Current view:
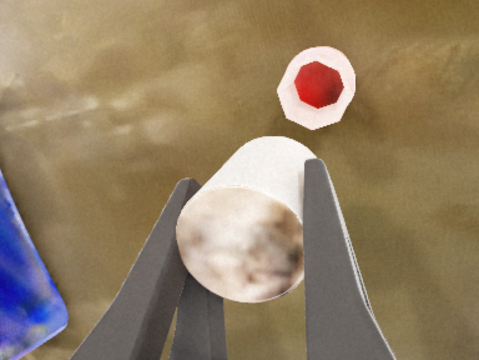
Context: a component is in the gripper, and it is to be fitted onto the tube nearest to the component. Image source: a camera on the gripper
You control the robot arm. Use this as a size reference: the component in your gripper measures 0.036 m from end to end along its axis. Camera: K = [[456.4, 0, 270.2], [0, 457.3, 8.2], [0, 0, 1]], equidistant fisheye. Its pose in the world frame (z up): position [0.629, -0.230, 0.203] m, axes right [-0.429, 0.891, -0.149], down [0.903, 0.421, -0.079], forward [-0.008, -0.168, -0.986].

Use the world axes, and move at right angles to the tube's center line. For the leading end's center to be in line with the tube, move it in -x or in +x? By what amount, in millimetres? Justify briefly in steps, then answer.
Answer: Move right ≈ 8.9 mm, along [-0.43, 0.90, 0.00]
Move down in the image ≈ -22.4 mm, along [0.90, 0.43, 0.00]
x: 8.9 × -0.43 + -22.4 × 0.9 = -24.0 mm
So: -x, 24.0 mm
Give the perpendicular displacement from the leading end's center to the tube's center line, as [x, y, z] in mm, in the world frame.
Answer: [-24.1, -1.7, 0.0]
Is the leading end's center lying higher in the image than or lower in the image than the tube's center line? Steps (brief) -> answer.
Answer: Leading end at x=275, y=183, tube at x=314, y=92
Gap along the axis ≈ 12.9 mm
Pushed straight on, it lands at x=282, y=170
Its miss has a component of 78.5 px down in the image
Scale that way ≈ 3.5 px/mm
Offset = 78.5 / 3.5 = 22.4 mm
So: lower
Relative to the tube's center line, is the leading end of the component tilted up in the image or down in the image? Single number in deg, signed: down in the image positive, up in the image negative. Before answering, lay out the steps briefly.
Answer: Leading end at x=275, y=183
30 mm back along its center line: x=247, y=235
If it were straight, that would be at x=254, y=227
The difference has a component of 8.0 px down in the image
At about 4.58 px/mm, that's 8.0 / 4.58 = 1.7 mm
Its back end leans asin(1.7 / 30) = 3° that way, so its leading end points up in the image
So: -3
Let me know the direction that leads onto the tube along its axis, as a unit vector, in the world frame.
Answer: [0.00, 0.00, -1.00]
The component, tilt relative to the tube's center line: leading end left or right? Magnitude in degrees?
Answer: right, 2 degrees
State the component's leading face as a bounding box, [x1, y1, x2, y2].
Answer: [226, 135, 326, 228]
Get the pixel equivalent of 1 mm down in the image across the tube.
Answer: 3.6
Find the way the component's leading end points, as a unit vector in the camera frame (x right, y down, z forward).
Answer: [0.19, 0.02, 0.98]
